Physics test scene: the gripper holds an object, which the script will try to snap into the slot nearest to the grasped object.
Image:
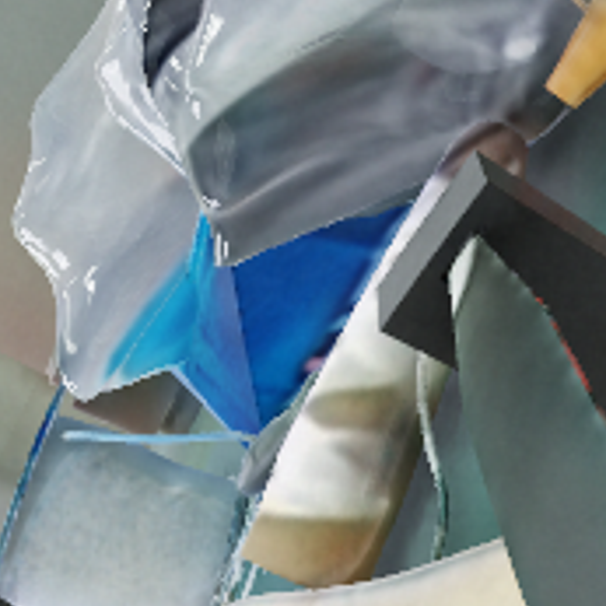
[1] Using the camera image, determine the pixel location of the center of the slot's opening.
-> (465, 255)

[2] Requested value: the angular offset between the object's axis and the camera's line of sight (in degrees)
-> 26.3

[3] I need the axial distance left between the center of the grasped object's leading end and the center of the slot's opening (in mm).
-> 0.1

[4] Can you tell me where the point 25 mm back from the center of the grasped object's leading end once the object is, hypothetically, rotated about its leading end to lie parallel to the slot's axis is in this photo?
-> (485, 329)

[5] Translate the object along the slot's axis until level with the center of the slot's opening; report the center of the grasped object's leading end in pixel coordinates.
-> (465, 255)

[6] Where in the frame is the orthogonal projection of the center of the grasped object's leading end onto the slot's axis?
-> (465, 255)

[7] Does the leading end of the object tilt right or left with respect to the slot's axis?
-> Left

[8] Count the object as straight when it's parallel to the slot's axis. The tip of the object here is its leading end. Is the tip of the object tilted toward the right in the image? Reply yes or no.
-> no
